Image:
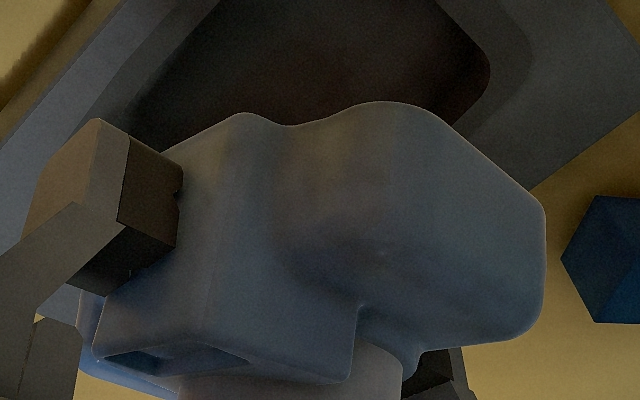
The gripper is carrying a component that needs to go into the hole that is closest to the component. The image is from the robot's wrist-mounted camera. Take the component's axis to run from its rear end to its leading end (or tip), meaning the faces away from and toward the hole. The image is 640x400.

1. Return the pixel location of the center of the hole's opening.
(274, 142)

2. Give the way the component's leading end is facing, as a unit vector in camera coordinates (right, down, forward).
[0.14, -0.87, 0.47]

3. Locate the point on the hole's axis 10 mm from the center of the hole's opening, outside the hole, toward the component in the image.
(278, 171)

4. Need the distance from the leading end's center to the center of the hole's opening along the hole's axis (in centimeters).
2.19 cm

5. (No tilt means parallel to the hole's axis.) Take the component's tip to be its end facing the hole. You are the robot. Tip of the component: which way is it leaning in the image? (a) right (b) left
a

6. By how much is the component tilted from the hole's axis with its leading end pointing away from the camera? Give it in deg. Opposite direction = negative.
-20.9

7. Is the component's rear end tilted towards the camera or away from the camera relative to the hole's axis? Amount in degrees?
away, 20.9°
